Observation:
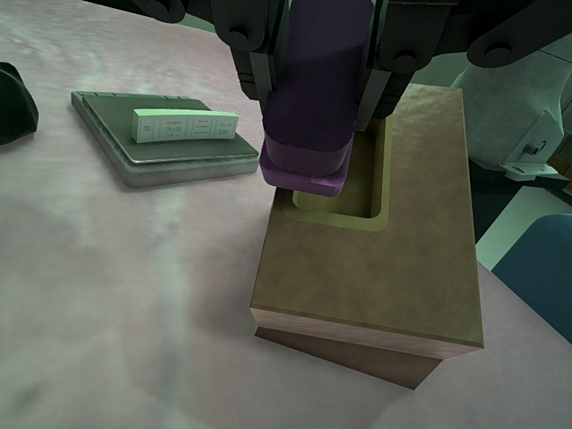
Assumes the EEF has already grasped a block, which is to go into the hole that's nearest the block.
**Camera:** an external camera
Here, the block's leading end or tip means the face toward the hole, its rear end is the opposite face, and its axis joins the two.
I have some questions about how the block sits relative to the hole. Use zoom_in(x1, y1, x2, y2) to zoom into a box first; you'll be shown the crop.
zoom_in(160, 0, 510, 350)
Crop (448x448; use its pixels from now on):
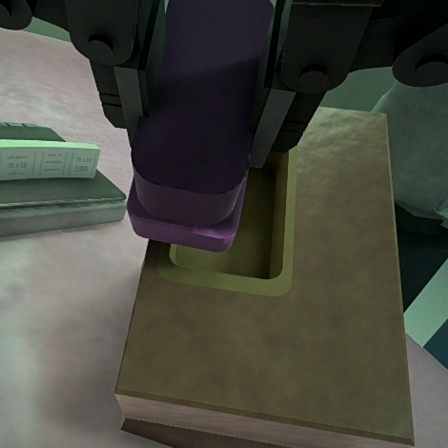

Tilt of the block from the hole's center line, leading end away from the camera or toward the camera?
away

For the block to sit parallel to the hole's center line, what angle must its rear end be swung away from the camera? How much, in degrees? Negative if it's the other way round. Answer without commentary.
14

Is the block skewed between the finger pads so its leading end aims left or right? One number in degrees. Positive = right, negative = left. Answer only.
0

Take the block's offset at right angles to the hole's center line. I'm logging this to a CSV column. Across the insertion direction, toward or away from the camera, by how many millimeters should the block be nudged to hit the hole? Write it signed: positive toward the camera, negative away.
4

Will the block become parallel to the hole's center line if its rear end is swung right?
no

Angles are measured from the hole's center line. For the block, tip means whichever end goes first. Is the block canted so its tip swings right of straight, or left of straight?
Left

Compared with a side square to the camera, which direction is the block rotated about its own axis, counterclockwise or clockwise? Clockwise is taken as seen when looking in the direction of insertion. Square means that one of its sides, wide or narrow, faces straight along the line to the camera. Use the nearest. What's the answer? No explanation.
clockwise

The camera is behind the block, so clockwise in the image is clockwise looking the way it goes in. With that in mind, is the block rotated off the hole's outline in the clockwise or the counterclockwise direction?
It's rotated off in the clockwise direction.

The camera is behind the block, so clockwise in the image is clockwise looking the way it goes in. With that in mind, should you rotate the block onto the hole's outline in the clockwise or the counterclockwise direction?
Rotate it in the counterclockwise direction.

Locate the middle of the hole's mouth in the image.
x=234, y=190

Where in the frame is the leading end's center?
x=198, y=158

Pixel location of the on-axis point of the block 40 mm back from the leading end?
x=208, y=79

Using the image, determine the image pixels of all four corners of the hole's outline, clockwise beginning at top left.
x=195, y=116, x=290, y=127, x=281, y=281, x=166, y=265

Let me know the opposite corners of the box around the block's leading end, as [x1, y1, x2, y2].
[130, 70, 260, 256]

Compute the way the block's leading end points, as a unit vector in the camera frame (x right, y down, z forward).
[0.02, 0.24, 0.97]

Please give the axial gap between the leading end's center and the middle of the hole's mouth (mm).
9 mm

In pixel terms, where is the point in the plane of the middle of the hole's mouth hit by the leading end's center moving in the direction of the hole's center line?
x=196, y=176

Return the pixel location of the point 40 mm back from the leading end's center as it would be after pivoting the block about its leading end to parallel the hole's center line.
x=206, y=49
